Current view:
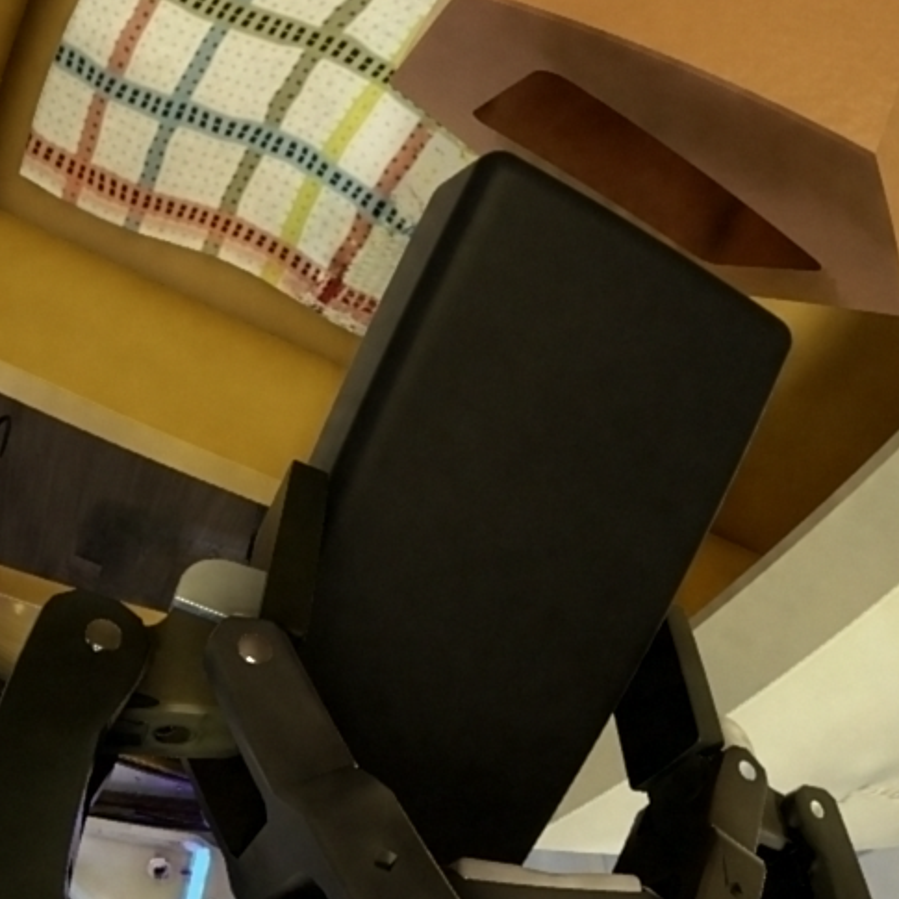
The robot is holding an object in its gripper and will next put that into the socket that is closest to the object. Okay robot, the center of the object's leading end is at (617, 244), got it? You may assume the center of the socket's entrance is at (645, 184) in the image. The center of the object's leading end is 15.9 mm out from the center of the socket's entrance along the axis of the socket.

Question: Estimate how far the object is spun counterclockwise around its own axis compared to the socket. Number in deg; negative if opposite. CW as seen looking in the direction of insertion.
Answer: +3

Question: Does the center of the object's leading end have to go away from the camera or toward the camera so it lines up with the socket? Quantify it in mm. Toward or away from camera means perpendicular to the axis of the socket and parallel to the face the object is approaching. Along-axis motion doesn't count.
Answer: away, 2.3 mm

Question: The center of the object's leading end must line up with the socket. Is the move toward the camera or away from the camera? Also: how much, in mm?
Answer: away, 2.3 mm

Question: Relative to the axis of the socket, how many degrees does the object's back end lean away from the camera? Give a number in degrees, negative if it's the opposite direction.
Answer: -1

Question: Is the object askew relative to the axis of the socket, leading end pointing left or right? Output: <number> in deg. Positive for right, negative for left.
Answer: -1

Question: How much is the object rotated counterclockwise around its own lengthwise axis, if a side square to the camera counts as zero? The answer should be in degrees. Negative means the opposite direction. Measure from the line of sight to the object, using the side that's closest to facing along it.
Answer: -22
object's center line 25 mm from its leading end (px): (568, 350)
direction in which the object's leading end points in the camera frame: [0.42, -0.90, -0.05]
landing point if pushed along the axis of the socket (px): (647, 181)
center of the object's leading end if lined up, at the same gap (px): (615, 246)
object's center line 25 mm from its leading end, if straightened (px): (567, 349)
